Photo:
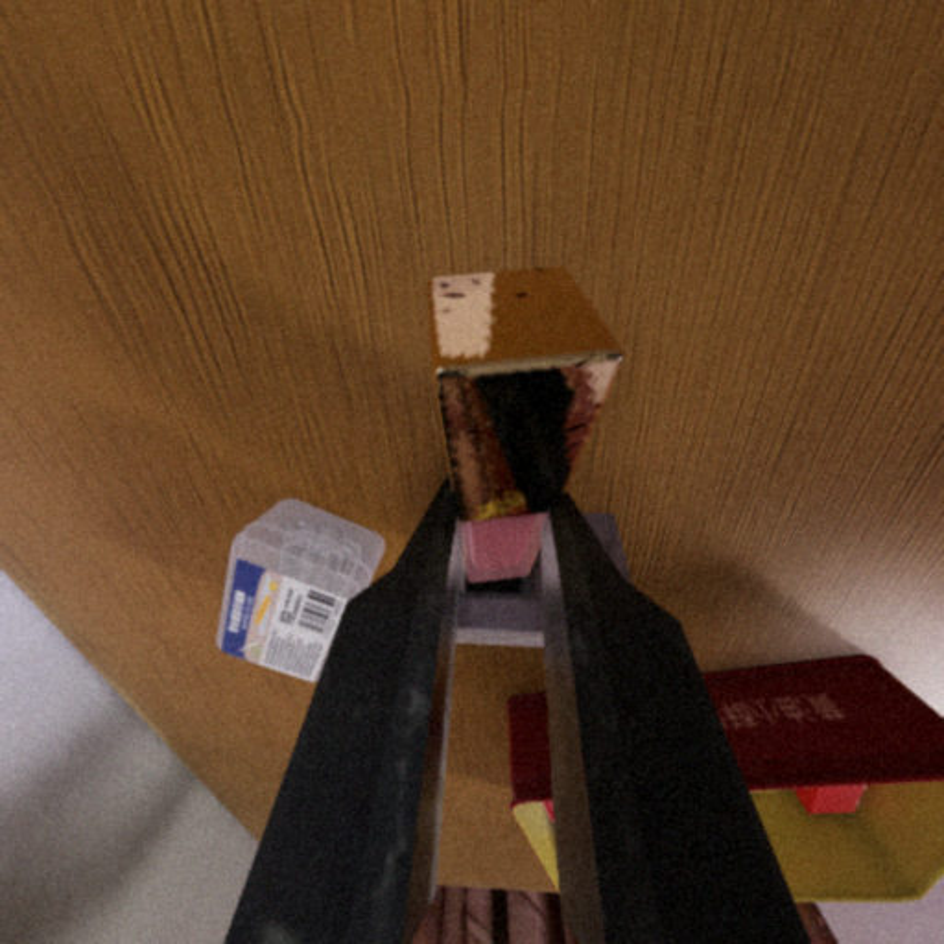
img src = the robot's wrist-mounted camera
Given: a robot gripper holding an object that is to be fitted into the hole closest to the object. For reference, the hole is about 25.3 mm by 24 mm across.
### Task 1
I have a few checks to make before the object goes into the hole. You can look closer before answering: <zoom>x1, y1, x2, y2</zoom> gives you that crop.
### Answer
<zoom>350, 410, 610, 670</zoom>
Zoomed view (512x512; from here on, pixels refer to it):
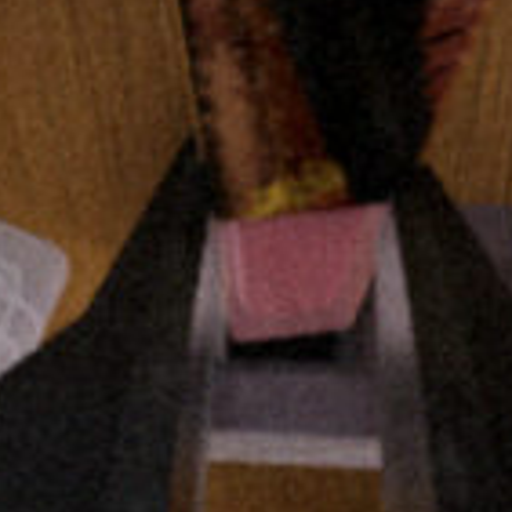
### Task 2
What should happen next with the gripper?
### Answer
Twist the object 9° clockwise, as seen from its back end. Then guide it straight in.
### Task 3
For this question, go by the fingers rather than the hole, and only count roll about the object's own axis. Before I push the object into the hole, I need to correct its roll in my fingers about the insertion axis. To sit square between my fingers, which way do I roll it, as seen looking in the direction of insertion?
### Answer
Clockwise
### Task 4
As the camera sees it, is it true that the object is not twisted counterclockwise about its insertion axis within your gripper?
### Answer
No
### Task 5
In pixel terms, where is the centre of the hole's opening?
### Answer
(284, 288)
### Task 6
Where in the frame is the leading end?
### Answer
(282, 274)
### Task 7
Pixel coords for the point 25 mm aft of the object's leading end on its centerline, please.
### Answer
(287, 211)
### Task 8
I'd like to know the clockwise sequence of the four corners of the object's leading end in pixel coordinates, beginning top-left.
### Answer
(220, 226), (326, 213), (352, 329), (232, 344)
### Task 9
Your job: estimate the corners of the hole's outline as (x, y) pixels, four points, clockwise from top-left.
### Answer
(223, 223), (346, 226), (355, 363), (213, 358)
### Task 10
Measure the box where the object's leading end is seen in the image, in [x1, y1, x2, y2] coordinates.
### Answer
[220, 213, 352, 344]
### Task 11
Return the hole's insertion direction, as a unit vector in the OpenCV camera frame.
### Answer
[0.04, 0.59, 0.81]
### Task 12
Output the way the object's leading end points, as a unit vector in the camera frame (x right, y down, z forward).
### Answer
[0.03, 0.57, 0.82]
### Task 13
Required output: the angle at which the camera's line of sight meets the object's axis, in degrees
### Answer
20
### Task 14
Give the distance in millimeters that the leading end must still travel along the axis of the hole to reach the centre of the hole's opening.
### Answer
6.5 mm
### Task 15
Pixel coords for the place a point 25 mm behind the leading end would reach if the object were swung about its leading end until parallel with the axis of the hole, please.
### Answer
(286, 207)
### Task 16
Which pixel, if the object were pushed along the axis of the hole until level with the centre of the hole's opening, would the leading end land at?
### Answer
(281, 288)
